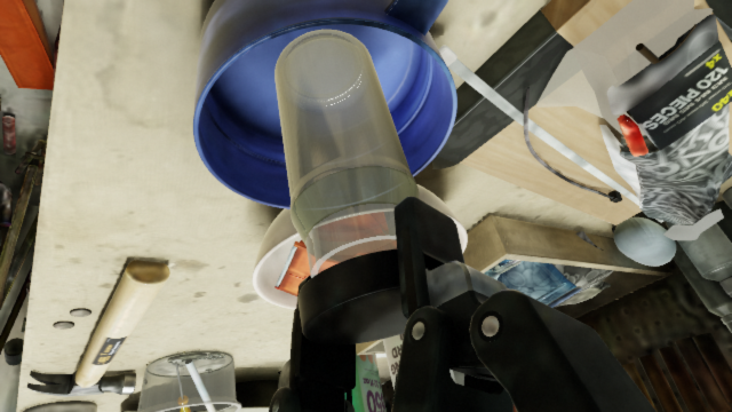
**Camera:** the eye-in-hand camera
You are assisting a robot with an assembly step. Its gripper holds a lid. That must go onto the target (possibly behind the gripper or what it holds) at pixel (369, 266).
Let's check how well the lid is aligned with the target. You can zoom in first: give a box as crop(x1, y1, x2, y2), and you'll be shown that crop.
crop(270, 160, 490, 380)
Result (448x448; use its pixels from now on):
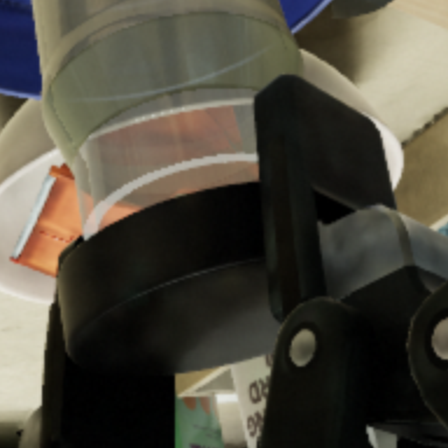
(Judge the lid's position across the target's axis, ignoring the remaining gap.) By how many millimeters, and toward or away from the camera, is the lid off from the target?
1.8 mm toward the camera.
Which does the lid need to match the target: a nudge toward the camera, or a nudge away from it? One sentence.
It needs a nudge away from the camera.
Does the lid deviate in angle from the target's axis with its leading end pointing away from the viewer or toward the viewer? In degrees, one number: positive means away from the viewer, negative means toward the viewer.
-1
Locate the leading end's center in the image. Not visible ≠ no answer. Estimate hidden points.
[212, 255]
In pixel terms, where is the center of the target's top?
[203, 216]
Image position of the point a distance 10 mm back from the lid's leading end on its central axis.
[227, 315]
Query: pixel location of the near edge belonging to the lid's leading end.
[197, 189]
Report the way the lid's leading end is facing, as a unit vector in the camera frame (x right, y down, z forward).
[-0.21, -0.82, 0.52]
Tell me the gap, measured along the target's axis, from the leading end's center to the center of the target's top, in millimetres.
7.9
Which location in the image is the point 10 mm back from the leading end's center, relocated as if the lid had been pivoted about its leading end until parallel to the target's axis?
[226, 314]
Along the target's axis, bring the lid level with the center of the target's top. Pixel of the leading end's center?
[202, 211]
